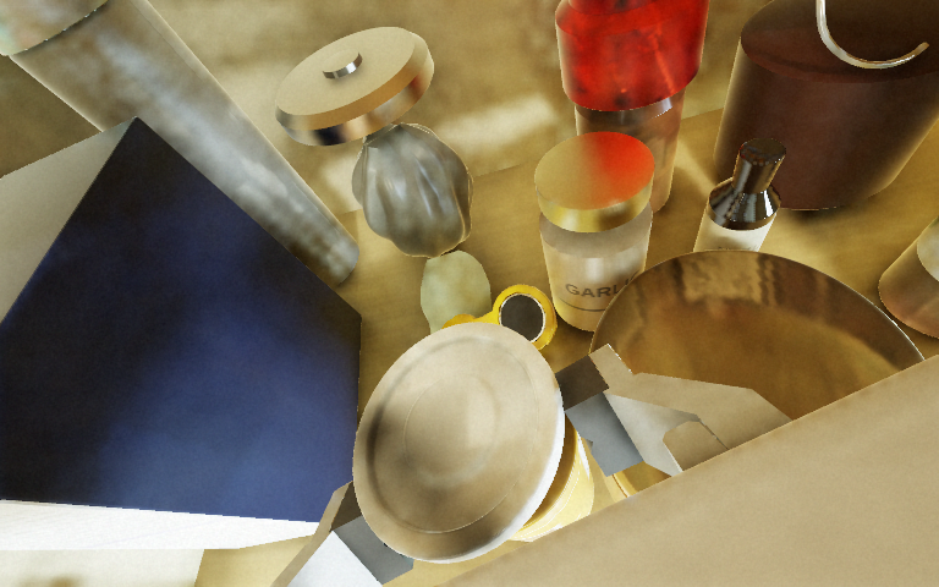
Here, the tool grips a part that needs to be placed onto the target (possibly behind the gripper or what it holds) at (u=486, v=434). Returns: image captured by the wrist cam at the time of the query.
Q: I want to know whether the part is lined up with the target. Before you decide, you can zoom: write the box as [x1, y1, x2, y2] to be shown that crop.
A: [180, 167, 600, 587]
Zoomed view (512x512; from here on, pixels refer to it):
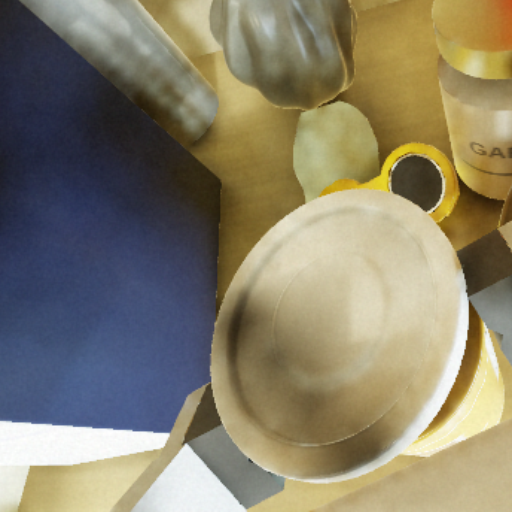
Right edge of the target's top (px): (483, 317)
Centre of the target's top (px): (373, 325)
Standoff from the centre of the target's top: 25.4 mm
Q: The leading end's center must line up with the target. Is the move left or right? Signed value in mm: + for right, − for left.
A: 0.5
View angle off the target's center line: 19.7°
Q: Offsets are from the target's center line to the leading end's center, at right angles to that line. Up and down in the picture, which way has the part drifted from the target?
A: Down
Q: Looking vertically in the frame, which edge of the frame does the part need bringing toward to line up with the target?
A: The top edge
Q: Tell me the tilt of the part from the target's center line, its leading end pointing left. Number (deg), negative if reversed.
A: -11.1
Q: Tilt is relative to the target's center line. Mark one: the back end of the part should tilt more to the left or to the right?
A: right
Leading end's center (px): (335, 317)
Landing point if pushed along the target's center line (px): (372, 345)
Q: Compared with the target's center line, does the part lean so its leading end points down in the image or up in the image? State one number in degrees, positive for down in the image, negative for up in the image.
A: 6.8
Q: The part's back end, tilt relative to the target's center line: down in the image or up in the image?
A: Up
